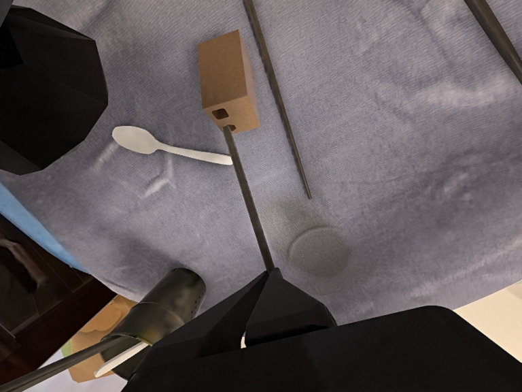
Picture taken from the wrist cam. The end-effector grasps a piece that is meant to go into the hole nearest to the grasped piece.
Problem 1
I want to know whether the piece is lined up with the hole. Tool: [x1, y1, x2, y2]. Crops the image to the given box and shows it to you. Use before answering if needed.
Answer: [180, 90, 280, 190]
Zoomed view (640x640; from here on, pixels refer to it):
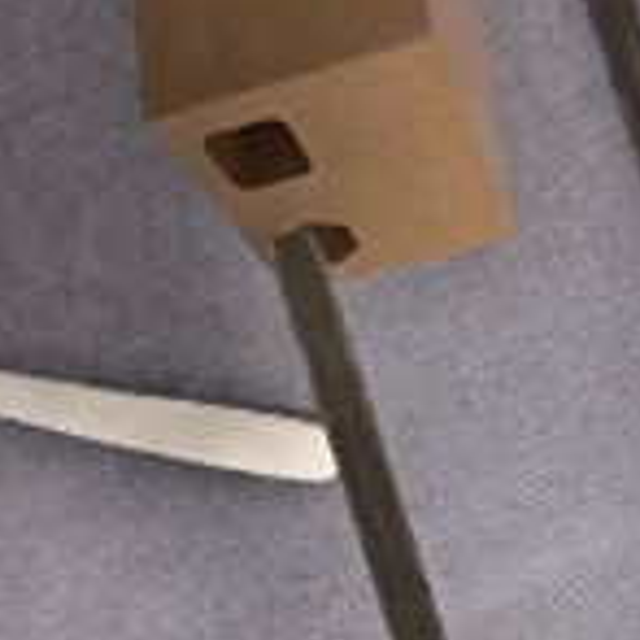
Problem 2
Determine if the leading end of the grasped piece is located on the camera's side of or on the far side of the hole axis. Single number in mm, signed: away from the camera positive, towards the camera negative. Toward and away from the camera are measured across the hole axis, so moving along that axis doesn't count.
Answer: 3.5
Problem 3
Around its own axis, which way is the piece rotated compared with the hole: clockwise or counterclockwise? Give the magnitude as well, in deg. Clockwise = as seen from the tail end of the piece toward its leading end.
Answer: Can't tell exactly from this view: probably between 15° clockwise and 16° counterclockwise. I'd look again from closer, or from another side.
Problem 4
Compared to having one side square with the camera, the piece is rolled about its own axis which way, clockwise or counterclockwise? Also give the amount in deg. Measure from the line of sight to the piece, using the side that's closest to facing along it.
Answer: Can't tell exactly from this view: probably between 14° clockwise and 16° counterclockwise. A closer look or another angle would help.
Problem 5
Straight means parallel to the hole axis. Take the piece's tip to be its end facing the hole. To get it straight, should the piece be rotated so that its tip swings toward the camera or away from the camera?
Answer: Toward the camera
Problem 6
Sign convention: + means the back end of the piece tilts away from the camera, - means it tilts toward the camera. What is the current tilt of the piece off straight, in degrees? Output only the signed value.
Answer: -2
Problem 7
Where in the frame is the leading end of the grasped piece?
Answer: (292, 239)
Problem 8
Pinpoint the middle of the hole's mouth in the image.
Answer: (259, 156)
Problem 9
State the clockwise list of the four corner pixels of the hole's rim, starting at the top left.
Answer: (196, 139), (281, 114), (317, 171), (239, 193)
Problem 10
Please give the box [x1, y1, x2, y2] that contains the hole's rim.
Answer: [196, 114, 317, 193]
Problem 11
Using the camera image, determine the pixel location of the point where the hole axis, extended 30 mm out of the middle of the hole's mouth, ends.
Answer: (282, 384)
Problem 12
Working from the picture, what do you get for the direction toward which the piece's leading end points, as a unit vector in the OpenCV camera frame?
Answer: [-0.31, -0.93, 0.17]
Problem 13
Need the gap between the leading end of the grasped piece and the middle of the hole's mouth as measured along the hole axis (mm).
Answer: 9.0
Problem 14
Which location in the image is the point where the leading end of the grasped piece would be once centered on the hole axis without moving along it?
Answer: (266, 222)
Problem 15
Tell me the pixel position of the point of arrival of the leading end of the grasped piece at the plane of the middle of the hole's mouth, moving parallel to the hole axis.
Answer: (285, 174)
